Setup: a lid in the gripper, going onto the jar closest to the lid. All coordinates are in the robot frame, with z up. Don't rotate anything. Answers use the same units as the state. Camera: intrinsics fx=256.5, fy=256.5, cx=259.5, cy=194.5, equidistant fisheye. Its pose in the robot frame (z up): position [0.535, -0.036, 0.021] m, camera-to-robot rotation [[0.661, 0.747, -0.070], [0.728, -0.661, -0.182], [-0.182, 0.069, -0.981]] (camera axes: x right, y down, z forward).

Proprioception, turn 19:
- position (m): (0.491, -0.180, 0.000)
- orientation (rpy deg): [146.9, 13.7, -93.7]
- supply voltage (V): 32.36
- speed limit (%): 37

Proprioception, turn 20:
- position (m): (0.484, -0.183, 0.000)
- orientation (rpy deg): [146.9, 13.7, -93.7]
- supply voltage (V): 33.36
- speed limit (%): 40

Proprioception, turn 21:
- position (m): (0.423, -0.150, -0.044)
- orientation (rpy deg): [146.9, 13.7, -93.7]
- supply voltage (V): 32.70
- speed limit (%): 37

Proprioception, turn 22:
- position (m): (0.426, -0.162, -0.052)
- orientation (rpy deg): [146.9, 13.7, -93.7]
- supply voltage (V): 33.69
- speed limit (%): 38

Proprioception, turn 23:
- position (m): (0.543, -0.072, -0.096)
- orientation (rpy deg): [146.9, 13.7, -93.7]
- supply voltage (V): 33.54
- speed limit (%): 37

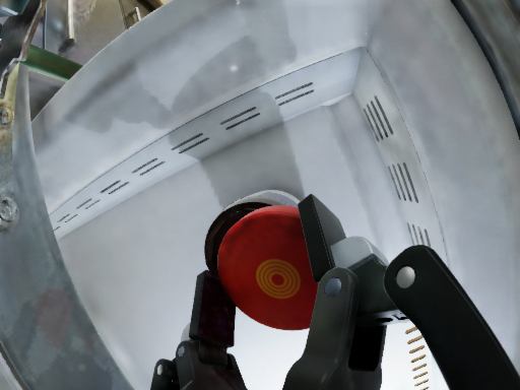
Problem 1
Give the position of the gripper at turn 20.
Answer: (0.484, -0.183, 0.000)
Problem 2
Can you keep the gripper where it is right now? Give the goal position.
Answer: (0.543, -0.072, -0.096)
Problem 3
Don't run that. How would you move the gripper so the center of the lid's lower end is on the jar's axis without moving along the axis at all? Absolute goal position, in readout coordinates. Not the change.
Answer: (0.531, -0.088, -0.096)
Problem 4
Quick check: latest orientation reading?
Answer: [146.9, 13.7, -93.7]
